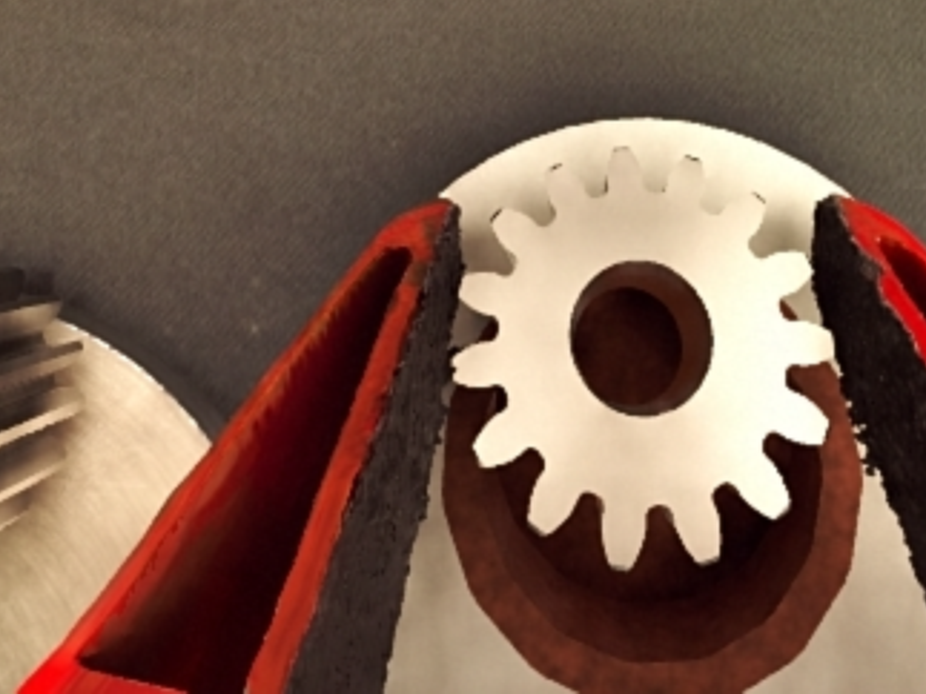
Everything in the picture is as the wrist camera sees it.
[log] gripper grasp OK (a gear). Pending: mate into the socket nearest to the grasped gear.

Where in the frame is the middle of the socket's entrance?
[649, 463]
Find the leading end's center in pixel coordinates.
[627, 344]
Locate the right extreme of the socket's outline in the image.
[822, 465]
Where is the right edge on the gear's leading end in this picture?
[780, 345]
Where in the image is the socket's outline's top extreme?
[644, 282]
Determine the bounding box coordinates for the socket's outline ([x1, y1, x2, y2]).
[482, 283, 822, 663]
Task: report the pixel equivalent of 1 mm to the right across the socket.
7.1
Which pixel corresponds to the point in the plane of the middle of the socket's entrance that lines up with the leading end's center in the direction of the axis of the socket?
[625, 337]
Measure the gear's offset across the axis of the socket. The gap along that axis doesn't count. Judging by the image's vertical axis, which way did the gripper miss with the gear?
Up
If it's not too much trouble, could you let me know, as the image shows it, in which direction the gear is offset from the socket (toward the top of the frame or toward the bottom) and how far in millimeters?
Toward the top of the frame, 17 mm
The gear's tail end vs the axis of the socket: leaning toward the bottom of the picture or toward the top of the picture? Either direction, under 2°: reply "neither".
up
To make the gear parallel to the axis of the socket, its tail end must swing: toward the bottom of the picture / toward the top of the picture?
down
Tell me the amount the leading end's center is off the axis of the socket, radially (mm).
17
